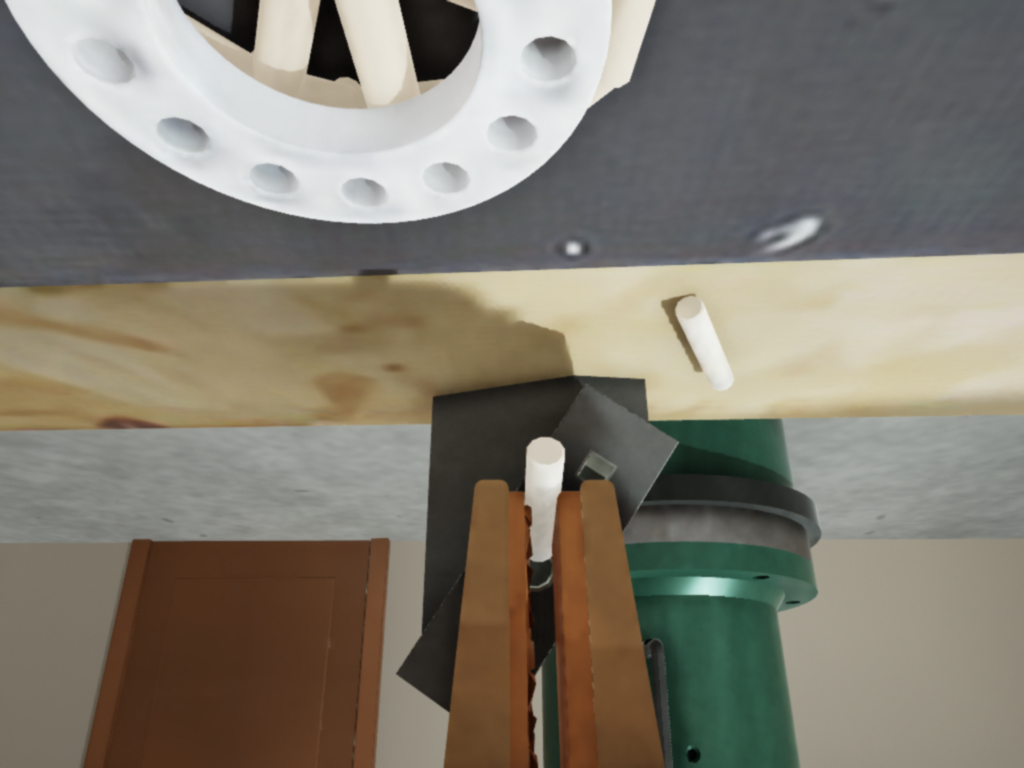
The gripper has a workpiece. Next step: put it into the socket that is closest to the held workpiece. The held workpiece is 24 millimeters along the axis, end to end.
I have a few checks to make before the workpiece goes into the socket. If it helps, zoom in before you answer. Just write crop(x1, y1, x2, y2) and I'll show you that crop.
crop(430, 410, 680, 660)
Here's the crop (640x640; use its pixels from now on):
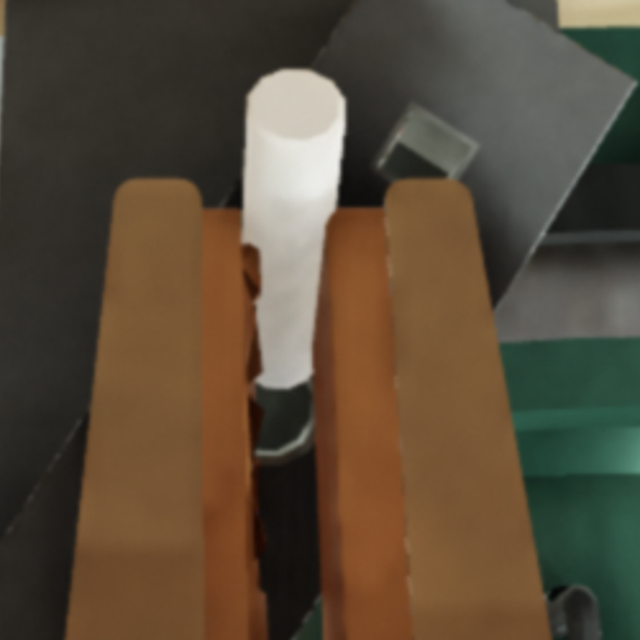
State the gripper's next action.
Tilt the workpiece's rear end 27.8 deg down in the image, pivoting on its leading end. Move the workpiece 0.6 mm left and 2.7 mm down in the image. Then slide it straight in.
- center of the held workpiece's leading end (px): [278, 353]
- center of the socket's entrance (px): [267, 403]
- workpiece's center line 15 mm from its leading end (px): [289, 205]
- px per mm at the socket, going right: 16.8
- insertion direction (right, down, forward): [0.02, 0.24, 0.97]
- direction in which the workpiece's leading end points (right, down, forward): [-0.01, 0.66, 0.75]
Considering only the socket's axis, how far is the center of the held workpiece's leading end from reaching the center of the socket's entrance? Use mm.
Can't tell exactly from nearly end-on: probably 1 to 14 mm. A side view would settle it.
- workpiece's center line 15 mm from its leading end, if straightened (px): [282, 345]
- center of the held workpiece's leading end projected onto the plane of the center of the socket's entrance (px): [276, 357]
